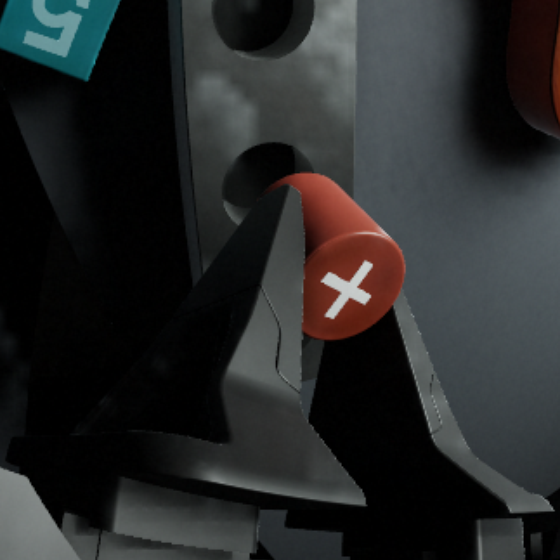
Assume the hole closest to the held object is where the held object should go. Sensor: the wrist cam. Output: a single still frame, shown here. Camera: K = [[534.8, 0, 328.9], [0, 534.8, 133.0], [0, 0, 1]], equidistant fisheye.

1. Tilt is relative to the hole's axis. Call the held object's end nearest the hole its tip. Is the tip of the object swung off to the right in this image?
No.
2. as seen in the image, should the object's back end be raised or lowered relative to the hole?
it should be raised.
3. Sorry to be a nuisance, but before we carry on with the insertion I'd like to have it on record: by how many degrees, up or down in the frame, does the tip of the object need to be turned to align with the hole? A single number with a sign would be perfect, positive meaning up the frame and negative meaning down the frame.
-2.8°
